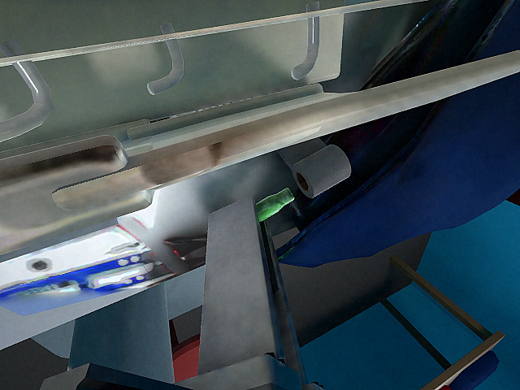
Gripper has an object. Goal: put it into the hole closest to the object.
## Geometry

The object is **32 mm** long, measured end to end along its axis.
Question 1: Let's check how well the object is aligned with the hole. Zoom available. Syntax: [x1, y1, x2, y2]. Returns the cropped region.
[250, 150, 350, 250]
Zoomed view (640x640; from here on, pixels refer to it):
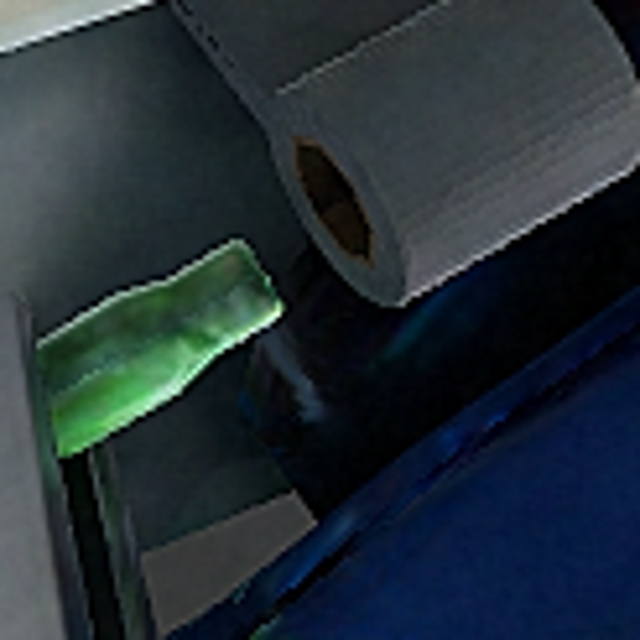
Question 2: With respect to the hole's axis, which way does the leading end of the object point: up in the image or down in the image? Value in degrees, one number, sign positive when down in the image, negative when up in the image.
-1
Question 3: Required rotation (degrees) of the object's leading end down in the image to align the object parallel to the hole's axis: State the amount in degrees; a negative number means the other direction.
1
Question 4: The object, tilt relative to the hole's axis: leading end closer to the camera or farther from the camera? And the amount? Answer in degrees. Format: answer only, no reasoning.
16° closer
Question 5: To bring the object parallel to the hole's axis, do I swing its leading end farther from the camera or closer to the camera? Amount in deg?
16° farther
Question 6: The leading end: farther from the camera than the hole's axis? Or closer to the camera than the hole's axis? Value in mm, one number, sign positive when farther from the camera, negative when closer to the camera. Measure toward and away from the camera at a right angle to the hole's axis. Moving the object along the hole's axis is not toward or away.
9
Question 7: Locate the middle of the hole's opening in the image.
(333, 201)
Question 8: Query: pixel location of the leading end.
(263, 274)
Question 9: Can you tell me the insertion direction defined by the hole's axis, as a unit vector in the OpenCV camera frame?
[0.86, -0.48, 0.15]
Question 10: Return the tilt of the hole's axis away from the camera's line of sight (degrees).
71
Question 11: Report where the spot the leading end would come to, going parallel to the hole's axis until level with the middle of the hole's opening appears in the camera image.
(321, 241)
